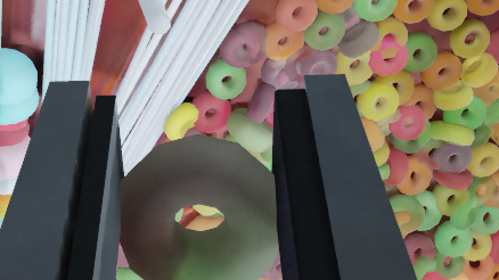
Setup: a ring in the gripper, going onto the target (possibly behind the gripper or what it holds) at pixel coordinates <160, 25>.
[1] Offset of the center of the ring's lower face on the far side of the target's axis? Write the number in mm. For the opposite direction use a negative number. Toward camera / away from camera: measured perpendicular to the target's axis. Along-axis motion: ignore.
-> +4
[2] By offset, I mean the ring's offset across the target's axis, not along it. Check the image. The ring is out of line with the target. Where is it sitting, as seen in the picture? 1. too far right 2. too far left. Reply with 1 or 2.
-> 2
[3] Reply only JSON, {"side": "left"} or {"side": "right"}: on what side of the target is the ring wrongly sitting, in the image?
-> {"side": "left"}
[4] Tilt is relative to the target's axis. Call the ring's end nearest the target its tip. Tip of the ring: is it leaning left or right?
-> Right.
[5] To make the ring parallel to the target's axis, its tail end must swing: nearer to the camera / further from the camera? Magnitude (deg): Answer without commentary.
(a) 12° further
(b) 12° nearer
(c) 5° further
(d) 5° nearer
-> a
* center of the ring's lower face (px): (199,199)
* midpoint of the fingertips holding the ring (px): (197,134)
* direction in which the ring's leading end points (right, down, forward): [0.05, -0.37, 0.93]
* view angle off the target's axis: 28°
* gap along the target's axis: 34 mm
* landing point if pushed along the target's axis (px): (144,56)
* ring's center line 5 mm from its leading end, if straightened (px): (210,228)
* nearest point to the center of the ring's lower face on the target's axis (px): (222,162)
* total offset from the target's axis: 5 mm
